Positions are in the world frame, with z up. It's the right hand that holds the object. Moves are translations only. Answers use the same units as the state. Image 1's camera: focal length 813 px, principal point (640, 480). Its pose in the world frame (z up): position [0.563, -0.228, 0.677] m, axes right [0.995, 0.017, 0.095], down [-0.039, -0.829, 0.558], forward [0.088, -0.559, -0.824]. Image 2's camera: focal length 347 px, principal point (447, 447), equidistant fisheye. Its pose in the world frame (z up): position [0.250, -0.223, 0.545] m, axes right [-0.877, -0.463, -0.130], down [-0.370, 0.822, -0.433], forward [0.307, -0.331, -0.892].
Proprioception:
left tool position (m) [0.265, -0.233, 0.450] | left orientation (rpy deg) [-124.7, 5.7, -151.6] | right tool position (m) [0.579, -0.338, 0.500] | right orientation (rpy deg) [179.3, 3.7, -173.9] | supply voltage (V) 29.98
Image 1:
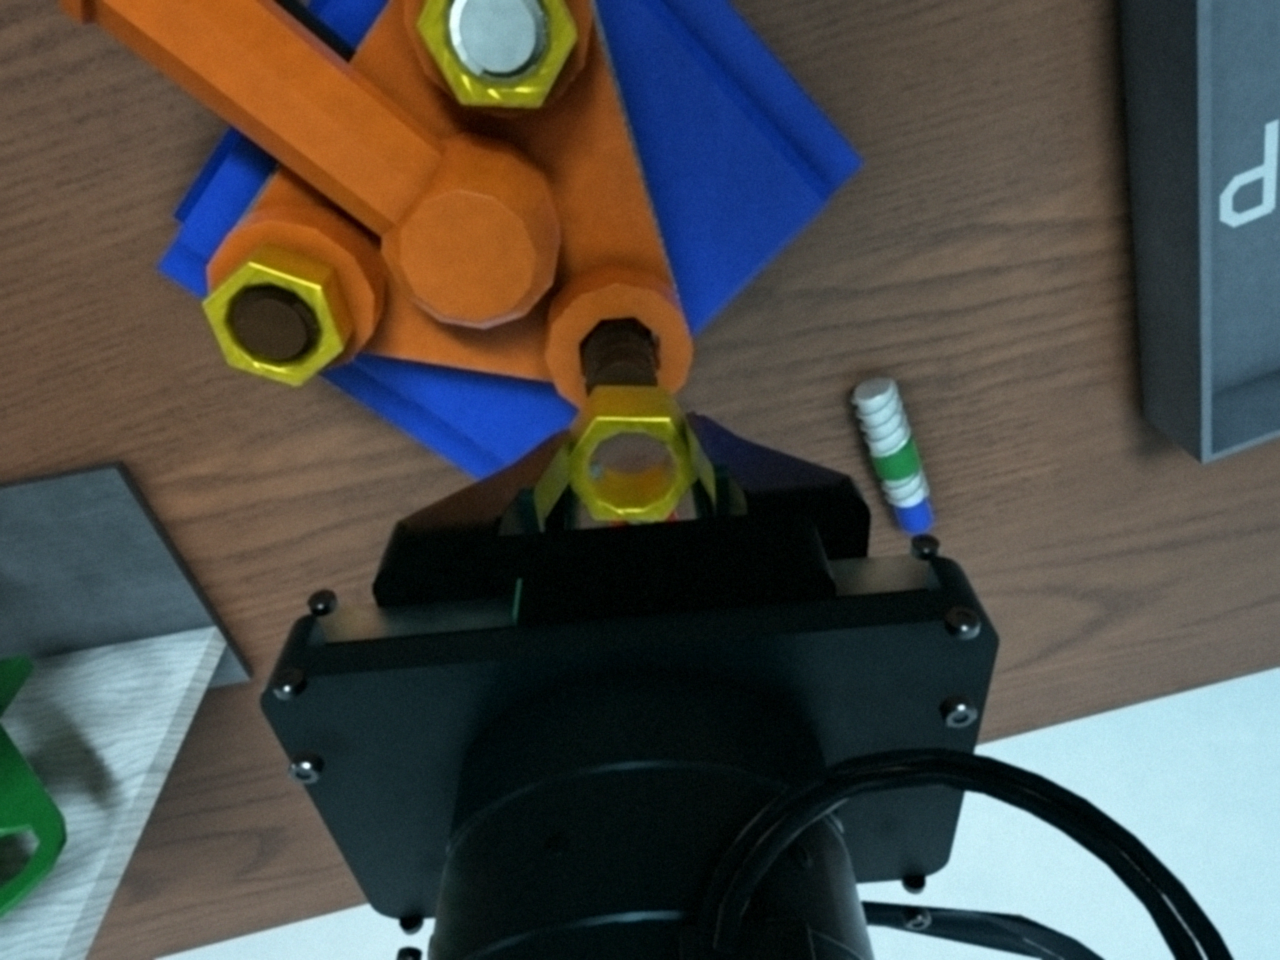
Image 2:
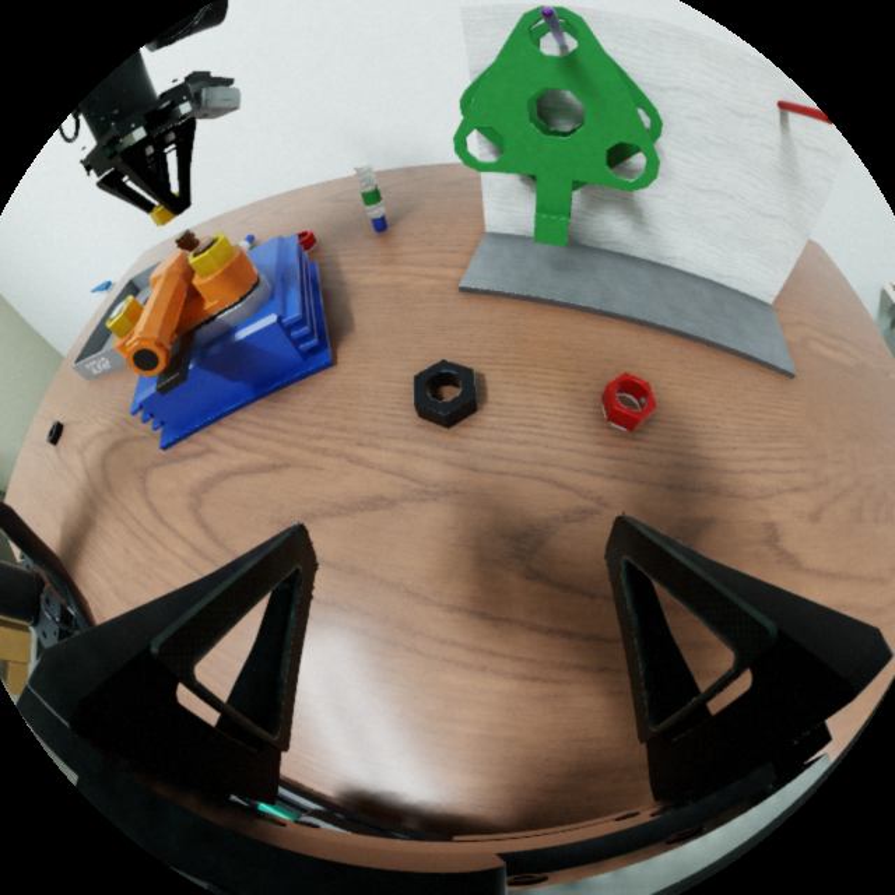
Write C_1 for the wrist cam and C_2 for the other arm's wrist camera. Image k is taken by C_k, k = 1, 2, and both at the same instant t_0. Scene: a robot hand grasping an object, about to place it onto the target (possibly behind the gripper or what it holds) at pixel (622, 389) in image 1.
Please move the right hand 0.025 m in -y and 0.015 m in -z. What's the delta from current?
[0.000, -0.025, -0.015]
